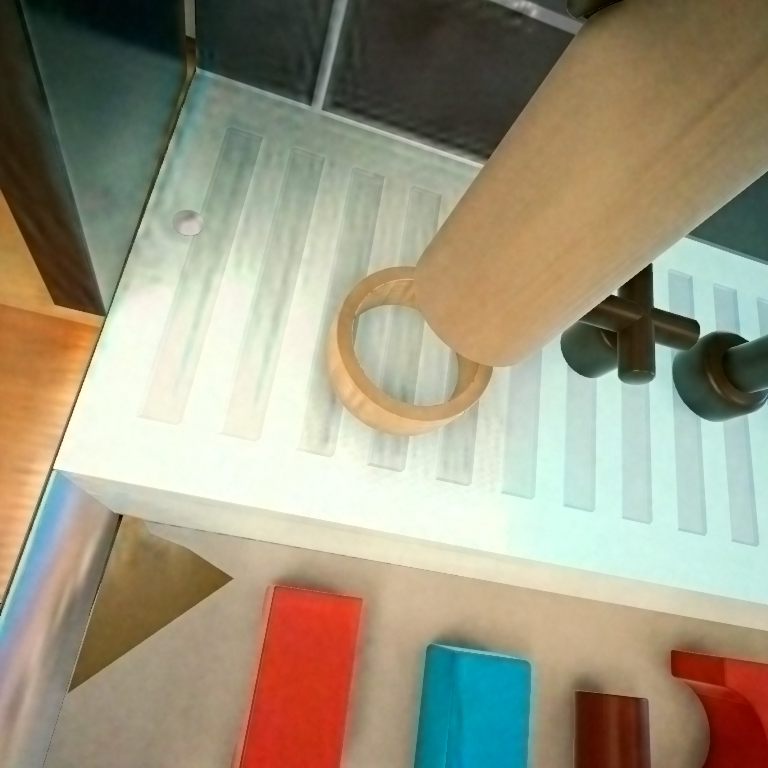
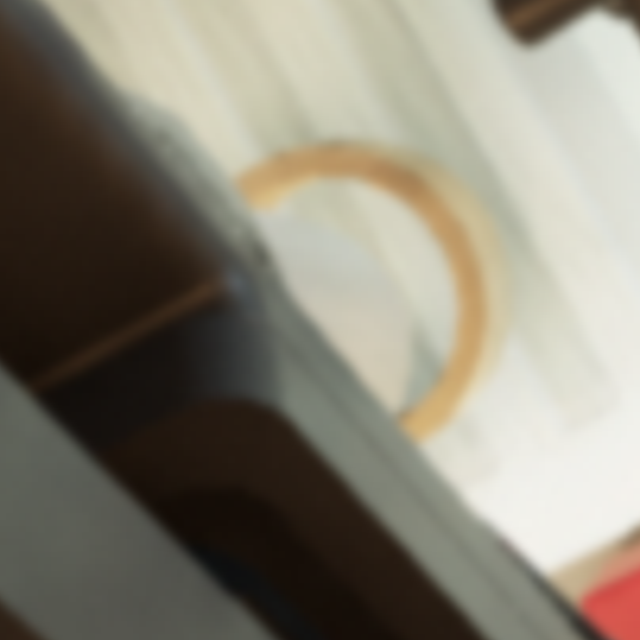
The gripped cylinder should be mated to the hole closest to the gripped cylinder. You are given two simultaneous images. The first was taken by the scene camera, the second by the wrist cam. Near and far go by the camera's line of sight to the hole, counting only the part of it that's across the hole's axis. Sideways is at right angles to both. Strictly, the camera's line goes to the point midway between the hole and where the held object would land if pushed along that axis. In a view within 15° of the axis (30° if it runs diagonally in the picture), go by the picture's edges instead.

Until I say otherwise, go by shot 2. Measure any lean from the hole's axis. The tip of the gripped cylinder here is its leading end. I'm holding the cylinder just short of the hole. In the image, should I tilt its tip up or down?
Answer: Up
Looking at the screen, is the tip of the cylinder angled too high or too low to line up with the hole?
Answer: Too low
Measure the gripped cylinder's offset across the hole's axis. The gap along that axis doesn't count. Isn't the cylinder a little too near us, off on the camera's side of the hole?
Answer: Yes
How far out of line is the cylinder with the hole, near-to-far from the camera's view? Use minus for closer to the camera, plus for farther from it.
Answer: -3.2 mm
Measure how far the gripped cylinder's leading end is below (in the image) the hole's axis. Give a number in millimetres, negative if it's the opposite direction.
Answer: 2.6
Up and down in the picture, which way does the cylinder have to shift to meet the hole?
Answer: Up
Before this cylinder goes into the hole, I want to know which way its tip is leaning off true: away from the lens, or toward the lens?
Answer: Away from the lens
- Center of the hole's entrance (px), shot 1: [418, 340]
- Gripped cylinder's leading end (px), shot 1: [480, 300]
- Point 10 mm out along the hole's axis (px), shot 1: [433, 323]
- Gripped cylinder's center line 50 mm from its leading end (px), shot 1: [689, 80]
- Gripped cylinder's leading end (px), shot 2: [284, 351]
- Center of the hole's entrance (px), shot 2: [329, 308]
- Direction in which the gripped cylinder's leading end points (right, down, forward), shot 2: [0.35, 0.11, 0.93]
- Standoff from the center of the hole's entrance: 28.9 mm
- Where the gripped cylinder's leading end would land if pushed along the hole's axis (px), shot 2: [360, 317]
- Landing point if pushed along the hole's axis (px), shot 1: [428, 354]
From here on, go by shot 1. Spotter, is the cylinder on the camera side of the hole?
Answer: Yes
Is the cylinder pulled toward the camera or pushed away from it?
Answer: pulled
